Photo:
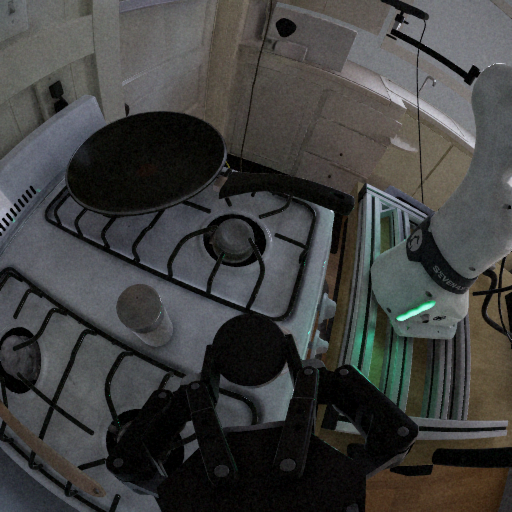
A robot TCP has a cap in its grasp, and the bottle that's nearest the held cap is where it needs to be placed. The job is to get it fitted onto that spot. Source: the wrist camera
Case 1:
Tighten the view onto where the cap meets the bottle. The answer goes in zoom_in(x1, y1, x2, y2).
zoom_in(200, 260, 400, 460)
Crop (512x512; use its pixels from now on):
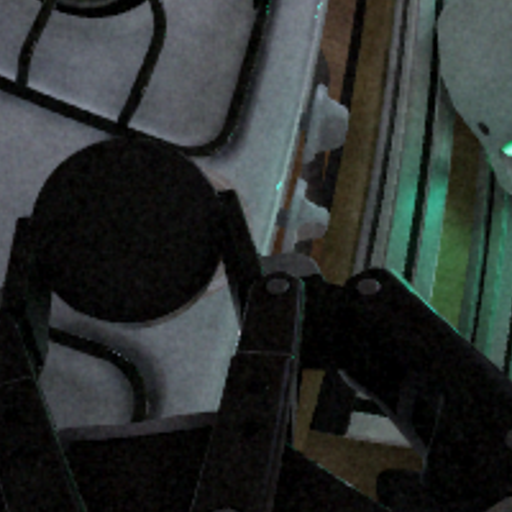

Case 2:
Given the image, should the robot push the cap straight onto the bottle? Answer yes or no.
No. Swing the cap's rear end 13 degrees right and 3 degrees down in the image, pivoting on its leading end. Shift the cap 24.4 mm right and 9.6 mm up in the image. Then guide it straight on.

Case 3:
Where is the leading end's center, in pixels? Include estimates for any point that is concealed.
(130, 241)

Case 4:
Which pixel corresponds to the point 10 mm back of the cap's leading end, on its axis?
(128, 233)

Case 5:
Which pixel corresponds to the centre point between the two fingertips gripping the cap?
(131, 228)

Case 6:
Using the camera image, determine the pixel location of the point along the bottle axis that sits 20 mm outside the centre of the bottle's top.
(216, 208)

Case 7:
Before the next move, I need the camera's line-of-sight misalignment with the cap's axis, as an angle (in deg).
13

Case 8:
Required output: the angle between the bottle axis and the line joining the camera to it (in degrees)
18

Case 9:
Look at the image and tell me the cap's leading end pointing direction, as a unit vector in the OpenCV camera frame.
[0.04, 0.56, 0.83]

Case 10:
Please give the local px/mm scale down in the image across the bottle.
3.1

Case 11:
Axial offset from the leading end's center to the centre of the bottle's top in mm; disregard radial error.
Unclear from this far: probably 13 to 35 mm. A closer look would settle it.
